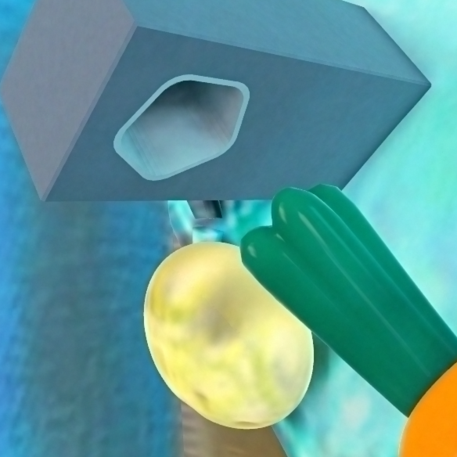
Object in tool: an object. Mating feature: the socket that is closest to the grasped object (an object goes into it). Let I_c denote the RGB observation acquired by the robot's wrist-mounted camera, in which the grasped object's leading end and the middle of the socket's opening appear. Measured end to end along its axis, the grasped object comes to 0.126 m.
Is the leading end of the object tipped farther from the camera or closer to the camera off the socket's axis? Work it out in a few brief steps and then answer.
If it were straight, the object would be seen about 63° from end-on
It's seen about 62° from end-on
Its tail end leans 63 - 62 = 1° closer to the camera, so its leading end points farther from the camera
So: farther
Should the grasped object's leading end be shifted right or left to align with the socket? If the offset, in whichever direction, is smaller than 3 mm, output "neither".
left
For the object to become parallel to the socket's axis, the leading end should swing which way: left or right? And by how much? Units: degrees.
12° right
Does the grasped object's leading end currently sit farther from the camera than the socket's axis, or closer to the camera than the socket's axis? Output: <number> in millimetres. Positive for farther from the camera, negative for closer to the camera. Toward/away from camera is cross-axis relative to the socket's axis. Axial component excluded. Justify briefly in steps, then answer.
Leading end at (278, 218), socket at (185, 128)
Gap along the axis ≈ 23.7 mm
Pushed straight in, it lands at (208, 104)
Its miss has a component of 9.7 px closer to the camera
Scale that way ≈ 3.87 px/mm
Offset = 9.7 / 3.87 = 2.5 mm
So: -2.5
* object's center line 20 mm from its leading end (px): (378, 318)
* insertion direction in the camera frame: [-0.48, -0.73, 0.49]
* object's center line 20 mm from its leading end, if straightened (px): (353, 339)
